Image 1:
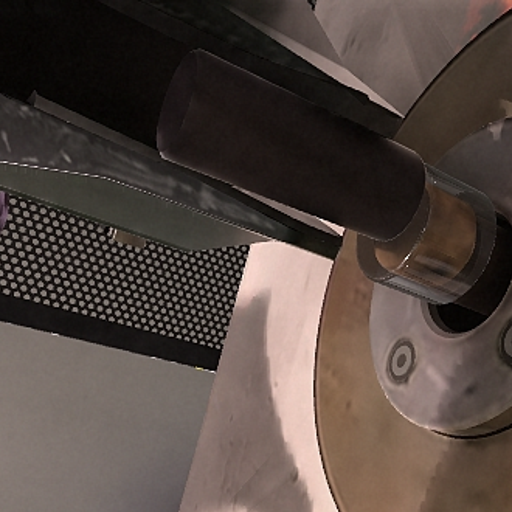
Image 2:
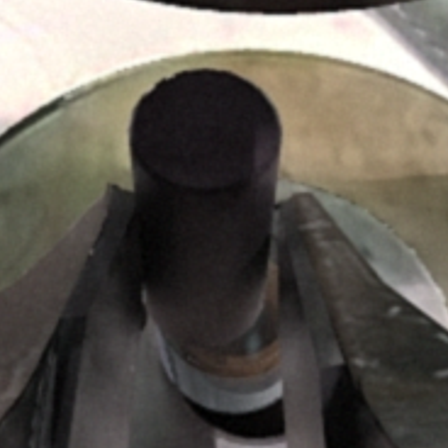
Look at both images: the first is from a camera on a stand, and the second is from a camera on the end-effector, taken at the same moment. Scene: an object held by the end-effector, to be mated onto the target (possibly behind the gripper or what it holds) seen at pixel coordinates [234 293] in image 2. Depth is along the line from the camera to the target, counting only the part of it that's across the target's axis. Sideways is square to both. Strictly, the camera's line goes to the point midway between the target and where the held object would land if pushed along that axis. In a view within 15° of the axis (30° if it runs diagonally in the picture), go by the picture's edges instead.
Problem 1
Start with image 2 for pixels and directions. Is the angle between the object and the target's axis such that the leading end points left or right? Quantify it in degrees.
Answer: Left, 1°
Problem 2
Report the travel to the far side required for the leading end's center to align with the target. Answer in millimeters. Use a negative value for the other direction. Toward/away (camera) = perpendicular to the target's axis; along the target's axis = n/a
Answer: -0.2
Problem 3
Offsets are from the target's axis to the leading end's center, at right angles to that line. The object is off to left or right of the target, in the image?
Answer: Left
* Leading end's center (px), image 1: (397, 197)
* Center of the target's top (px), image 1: (390, 219)
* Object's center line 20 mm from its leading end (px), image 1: (308, 159)
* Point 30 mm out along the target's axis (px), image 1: (253, 159)
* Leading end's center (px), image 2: (204, 291)
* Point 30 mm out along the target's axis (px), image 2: (234, 194)
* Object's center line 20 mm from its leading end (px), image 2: (205, 228)
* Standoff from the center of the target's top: 0.6 mm
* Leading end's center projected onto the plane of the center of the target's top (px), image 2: (205, 293)
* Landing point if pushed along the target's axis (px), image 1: (399, 198)
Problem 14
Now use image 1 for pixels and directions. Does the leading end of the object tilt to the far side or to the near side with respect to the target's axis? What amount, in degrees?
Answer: 0°
